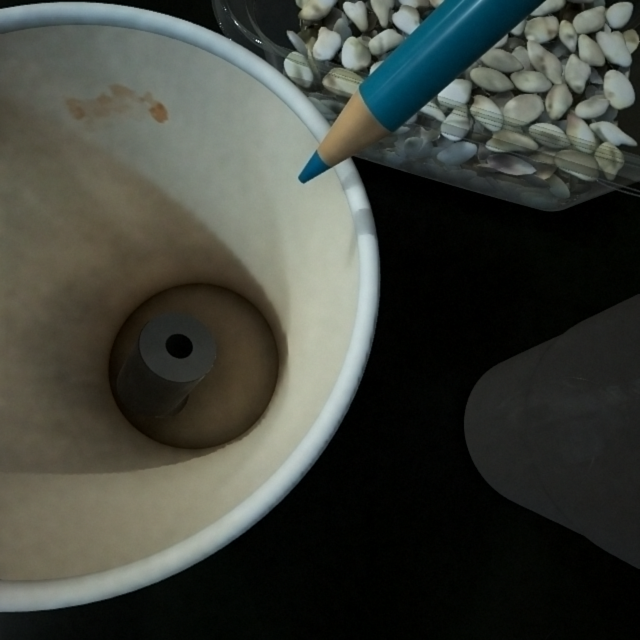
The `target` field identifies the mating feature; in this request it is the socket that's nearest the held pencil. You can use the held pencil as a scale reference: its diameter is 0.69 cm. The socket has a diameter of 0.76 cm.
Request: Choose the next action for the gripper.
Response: Swing the held pencil's back end 12.7 degrees left and 4.5 degrees down in the image, pivoting on its leading end. Move the held pencil 3.1 mm right and 9.0 mm up in the image. Then push it straight in.
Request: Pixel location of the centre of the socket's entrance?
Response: (179, 346)
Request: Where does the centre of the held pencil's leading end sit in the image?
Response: (299, 181)
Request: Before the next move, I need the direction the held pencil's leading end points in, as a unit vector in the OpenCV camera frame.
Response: [-0.69, 0.44, 0.57]
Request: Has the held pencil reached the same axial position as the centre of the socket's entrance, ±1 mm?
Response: No
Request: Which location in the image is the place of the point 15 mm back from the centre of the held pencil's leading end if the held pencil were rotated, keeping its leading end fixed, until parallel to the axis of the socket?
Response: (362, 94)
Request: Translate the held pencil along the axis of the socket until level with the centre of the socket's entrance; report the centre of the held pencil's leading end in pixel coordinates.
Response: (162, 373)
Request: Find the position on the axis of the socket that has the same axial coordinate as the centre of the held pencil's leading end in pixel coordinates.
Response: (318, 149)
